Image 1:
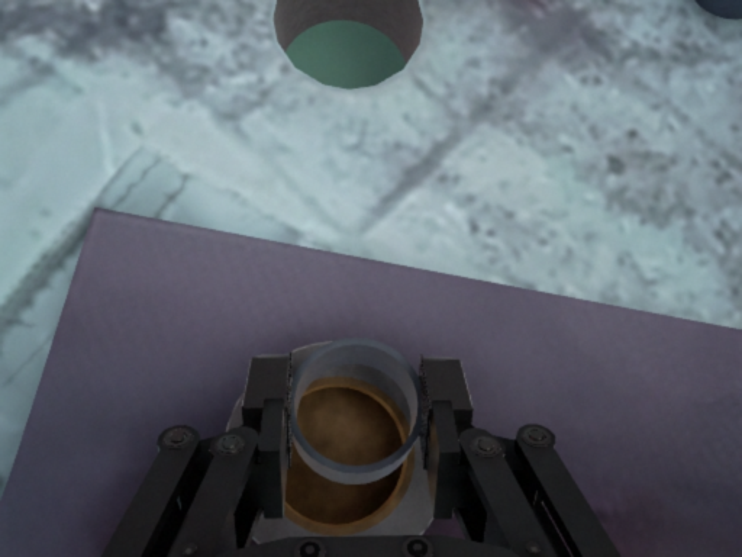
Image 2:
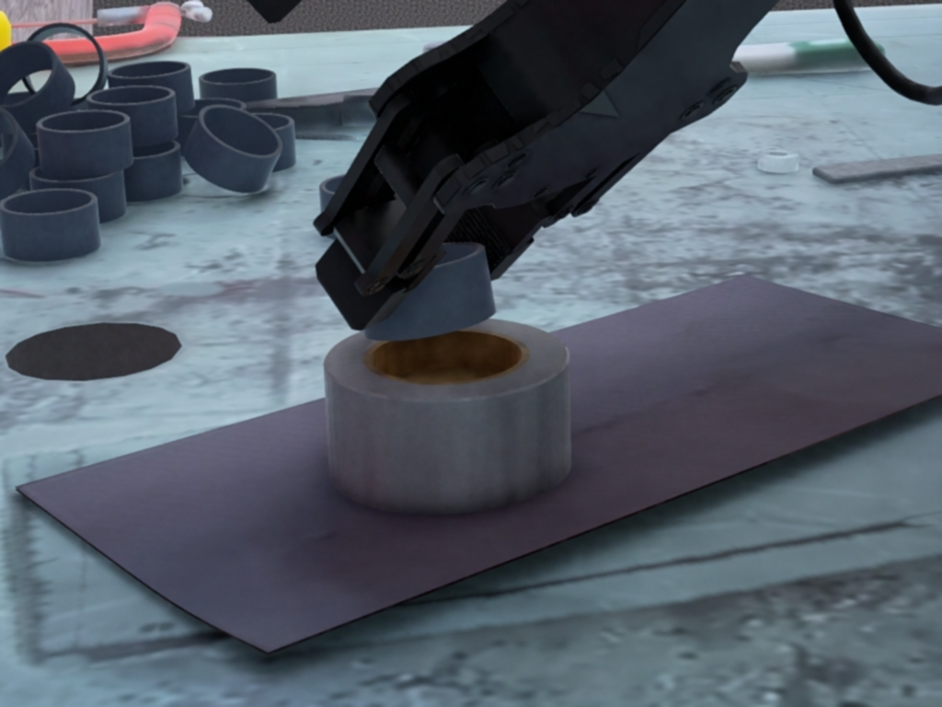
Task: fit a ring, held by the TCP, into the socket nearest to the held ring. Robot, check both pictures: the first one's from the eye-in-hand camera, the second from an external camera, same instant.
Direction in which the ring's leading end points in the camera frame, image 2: [0.18, 0.96, 0.22]
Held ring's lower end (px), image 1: (354, 418)
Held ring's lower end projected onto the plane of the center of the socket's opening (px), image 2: (430, 343)
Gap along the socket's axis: 5.1 mm
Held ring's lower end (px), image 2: (430, 322)

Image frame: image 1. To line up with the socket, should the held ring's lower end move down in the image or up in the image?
Down

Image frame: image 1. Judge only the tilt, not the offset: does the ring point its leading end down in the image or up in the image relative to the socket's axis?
Down

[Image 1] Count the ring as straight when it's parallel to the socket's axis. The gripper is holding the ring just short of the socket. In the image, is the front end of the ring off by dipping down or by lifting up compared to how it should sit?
down
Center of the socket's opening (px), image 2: (446, 355)
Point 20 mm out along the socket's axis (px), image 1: (340, 454)
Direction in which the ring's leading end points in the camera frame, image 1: [-0.05, 0.40, 0.91]

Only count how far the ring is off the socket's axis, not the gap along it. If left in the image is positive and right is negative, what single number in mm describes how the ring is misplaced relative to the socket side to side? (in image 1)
-3.5 mm

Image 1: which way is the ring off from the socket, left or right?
right

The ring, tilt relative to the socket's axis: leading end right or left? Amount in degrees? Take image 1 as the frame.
Right, 1°

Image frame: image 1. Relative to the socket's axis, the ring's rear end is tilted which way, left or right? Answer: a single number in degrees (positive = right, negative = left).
-1
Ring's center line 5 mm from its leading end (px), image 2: (426, 300)
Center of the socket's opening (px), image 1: (337, 454)
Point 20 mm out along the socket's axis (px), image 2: (443, 267)
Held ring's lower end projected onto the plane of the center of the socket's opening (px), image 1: (352, 419)
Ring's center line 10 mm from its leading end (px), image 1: (355, 408)
